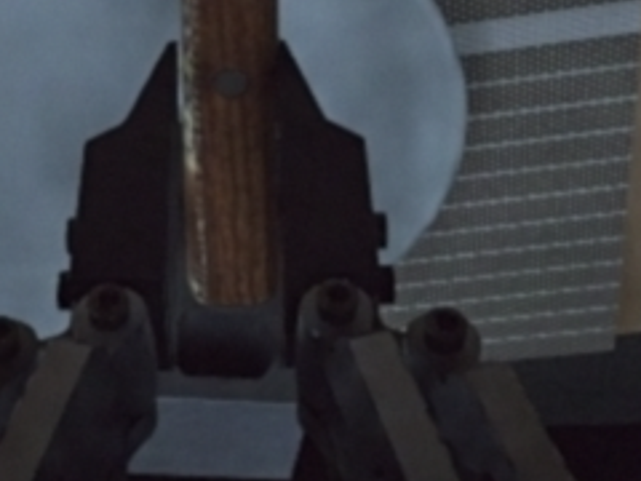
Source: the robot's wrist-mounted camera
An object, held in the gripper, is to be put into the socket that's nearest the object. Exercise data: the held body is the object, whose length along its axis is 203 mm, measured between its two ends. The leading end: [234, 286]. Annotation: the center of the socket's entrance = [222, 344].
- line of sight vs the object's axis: 37 degrees

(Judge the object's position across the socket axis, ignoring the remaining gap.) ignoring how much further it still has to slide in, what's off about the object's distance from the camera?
it's too close

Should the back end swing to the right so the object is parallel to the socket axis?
yes

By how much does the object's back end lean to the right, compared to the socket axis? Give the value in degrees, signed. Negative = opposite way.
-7
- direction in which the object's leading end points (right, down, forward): [-0.02, 0.75, 0.66]
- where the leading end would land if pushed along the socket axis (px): [221, 357]
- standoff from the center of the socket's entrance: 27.2 mm
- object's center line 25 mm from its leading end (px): [233, 208]
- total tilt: 7 degrees
